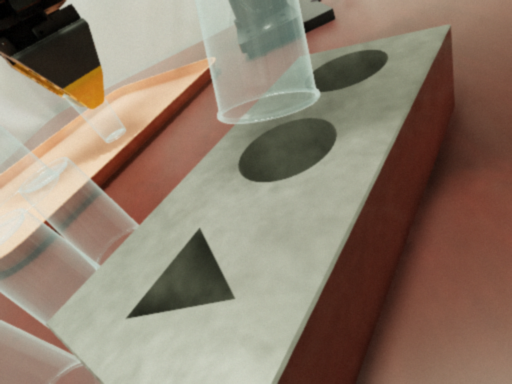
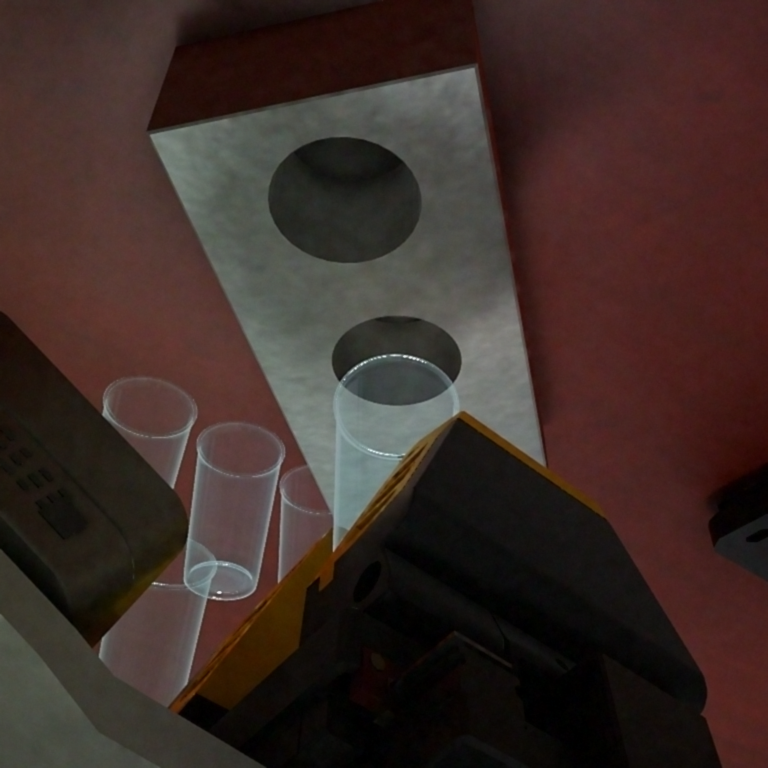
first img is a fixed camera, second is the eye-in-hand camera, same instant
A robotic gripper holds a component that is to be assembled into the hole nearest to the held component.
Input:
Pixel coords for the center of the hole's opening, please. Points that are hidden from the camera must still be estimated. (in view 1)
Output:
(285, 147)
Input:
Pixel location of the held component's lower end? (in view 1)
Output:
(268, 106)
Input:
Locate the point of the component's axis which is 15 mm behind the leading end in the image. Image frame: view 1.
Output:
(257, 54)
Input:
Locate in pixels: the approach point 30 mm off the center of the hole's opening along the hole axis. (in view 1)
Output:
(248, 61)
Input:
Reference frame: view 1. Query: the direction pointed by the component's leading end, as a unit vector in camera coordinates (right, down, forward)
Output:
[0.22, 0.86, 0.45]
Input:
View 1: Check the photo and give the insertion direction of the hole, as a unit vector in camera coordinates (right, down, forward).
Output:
[0.40, 0.72, 0.57]
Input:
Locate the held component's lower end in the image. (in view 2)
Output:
(396, 406)
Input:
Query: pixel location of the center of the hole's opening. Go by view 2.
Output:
(396, 363)
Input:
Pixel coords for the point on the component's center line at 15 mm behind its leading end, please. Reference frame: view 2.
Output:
(394, 442)
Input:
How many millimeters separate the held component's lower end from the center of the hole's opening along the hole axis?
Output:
15.5 mm
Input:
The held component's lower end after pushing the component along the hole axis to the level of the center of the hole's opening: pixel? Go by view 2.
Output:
(396, 362)
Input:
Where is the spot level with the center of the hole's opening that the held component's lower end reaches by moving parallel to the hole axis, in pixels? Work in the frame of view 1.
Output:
(285, 147)
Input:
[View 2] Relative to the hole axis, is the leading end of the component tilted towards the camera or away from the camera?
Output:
Away
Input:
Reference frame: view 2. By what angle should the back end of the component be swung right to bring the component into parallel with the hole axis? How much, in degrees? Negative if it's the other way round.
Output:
1
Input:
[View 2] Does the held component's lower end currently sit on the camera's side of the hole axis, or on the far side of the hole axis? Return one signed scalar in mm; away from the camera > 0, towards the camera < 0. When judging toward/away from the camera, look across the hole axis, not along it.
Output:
-0.2
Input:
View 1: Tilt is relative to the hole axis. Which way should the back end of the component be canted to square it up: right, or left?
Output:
It should be canted left.
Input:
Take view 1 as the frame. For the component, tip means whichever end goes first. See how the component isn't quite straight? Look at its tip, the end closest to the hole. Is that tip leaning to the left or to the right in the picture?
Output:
Left
